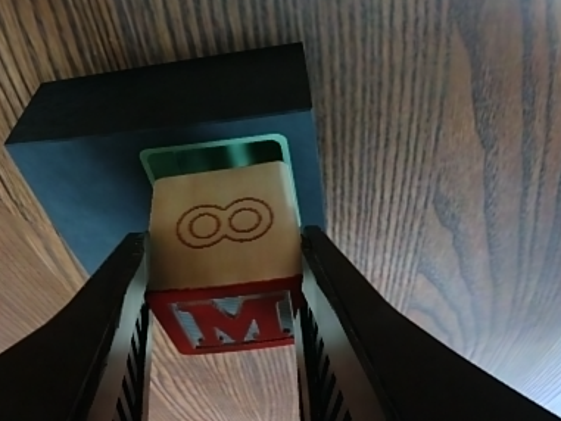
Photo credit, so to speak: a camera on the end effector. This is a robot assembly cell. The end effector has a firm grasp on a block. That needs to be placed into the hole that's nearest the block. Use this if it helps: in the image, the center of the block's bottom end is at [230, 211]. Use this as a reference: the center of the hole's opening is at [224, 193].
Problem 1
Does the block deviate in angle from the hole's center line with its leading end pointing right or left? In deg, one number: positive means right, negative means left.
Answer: -5
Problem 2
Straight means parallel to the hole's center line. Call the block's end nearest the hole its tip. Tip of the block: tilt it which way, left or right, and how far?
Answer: 5° to the right
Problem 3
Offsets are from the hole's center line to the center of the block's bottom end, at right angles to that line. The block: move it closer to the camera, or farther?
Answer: Farther
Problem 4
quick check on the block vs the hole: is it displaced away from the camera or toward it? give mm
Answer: toward the camera, 1.6 mm
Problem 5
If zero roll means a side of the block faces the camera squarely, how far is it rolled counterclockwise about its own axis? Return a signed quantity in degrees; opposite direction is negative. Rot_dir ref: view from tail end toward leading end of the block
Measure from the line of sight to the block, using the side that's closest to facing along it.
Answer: 8
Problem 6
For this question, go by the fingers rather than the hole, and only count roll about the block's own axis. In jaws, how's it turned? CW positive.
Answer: -11°
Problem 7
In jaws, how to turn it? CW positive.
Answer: +11°
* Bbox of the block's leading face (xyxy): [151, 157, 297, 253]
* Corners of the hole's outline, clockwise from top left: [144, 154], [279, 138], [295, 226], [180, 236]
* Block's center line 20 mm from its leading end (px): [233, 282]
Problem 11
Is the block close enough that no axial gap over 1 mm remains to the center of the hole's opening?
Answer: No
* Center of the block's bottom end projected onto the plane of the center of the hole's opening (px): [231, 189]
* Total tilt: 5 deg
